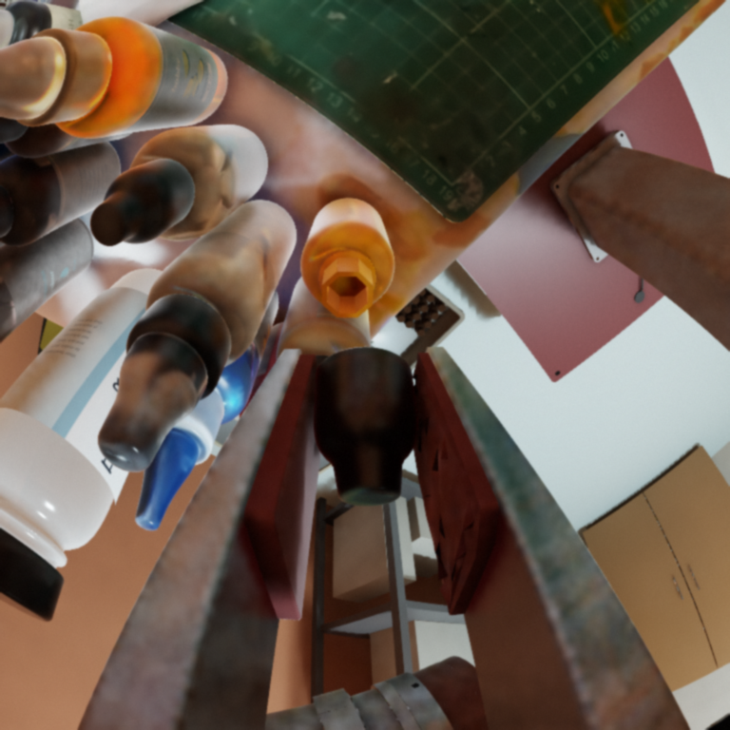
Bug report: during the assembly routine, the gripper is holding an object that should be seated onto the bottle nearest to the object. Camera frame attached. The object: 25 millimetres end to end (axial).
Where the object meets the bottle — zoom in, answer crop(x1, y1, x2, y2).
crop(220, 220, 540, 540)
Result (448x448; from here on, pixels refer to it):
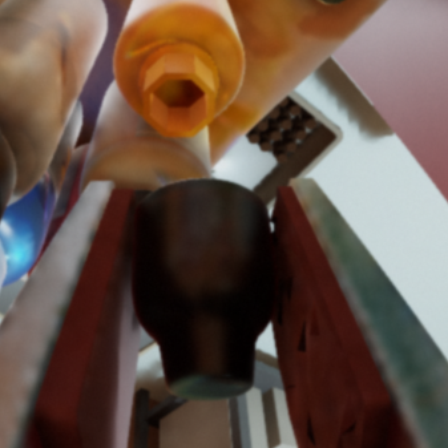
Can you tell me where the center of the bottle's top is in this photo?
x=178, y=106
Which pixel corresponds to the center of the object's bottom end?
x=201, y=220
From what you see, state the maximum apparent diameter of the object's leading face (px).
136 px
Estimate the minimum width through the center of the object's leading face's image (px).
81 px
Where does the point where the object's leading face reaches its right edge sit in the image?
x=269, y=219
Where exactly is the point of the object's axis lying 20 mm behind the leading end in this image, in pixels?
x=206, y=353
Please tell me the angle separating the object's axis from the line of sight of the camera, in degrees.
54 deg
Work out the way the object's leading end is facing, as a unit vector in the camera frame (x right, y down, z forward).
[-0.03, -0.79, 0.62]
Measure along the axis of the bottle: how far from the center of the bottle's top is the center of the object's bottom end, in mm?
34.5 mm
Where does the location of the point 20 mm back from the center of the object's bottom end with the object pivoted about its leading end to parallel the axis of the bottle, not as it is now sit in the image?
x=207, y=330
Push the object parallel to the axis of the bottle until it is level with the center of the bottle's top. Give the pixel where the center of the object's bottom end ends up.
x=195, y=112
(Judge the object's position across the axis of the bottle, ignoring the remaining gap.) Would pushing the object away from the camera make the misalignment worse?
Yes
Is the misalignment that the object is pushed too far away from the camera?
Yes
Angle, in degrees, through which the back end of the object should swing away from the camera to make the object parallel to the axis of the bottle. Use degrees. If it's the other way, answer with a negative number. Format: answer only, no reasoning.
-15
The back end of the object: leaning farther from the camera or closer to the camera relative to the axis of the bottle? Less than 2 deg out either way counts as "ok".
farther
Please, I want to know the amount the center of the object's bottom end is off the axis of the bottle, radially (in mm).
3.5 mm
